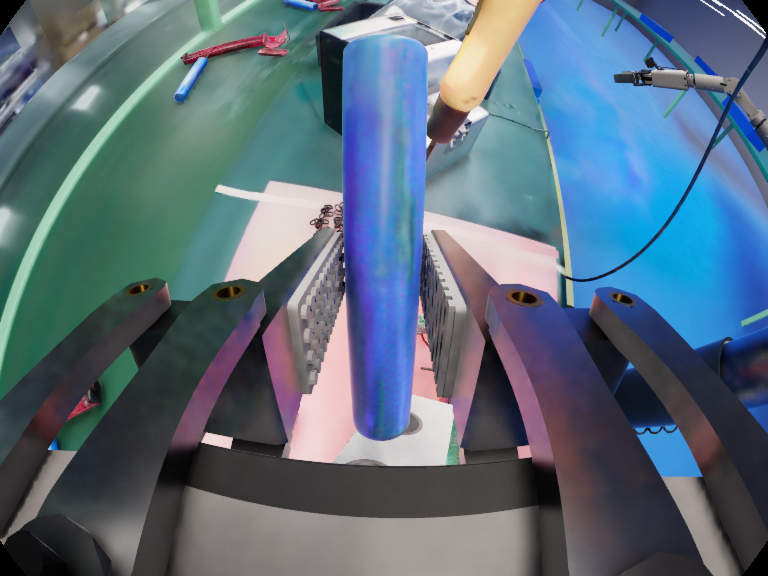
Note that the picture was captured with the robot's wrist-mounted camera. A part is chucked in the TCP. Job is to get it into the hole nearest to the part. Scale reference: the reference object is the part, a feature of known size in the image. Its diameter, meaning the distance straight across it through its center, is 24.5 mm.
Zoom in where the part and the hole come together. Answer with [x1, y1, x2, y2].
[190, 190, 560, 560]
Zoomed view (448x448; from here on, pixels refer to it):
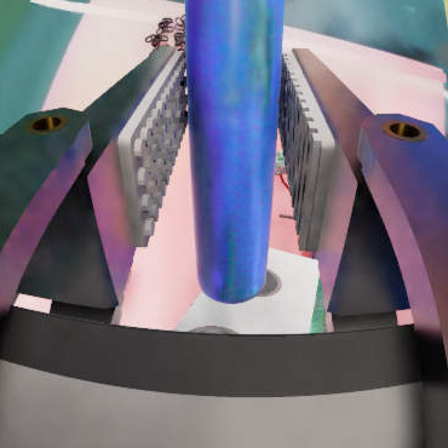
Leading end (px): (231, 281)
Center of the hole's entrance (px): (217, 350)
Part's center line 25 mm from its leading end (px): (232, 230)
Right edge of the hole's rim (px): (250, 357)
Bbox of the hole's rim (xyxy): [184, 329, 250, 374]
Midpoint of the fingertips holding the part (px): (233, 90)
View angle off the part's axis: 42°
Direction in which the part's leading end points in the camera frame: [-0.01, 0.92, 0.40]
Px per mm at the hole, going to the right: 2.5
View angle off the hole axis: 45°
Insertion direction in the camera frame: [-0.18, 0.97, 0.18]
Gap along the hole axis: 33.7 mm
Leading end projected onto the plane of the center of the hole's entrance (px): (216, 345)
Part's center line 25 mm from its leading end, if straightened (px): (244, 222)
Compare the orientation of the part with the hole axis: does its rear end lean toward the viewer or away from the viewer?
Toward
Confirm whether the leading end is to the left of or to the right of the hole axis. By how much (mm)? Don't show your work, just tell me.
0.9 mm left
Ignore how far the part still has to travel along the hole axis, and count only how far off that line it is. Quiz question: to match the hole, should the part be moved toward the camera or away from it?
Toward it
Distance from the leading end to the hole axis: 3.4 mm
